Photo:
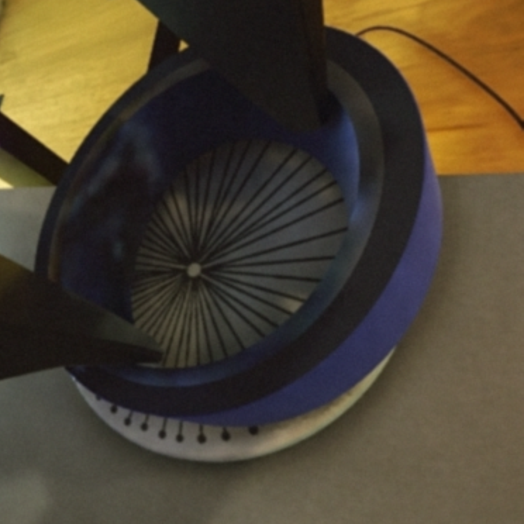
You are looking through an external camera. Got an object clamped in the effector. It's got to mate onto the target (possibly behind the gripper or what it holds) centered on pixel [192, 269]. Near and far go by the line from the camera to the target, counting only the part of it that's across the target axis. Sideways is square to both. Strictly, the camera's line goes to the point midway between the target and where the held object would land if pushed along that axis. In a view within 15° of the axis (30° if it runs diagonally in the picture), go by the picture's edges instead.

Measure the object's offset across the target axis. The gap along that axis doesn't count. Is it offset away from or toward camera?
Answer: Toward
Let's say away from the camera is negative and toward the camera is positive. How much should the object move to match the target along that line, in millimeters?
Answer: -4.8 mm
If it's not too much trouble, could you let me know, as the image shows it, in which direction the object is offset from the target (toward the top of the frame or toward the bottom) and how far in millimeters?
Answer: Toward the top of the frame, 10.5 mm
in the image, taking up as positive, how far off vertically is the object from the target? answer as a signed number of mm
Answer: +10.5 mm
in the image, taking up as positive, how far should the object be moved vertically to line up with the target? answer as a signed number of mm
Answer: -10.5 mm
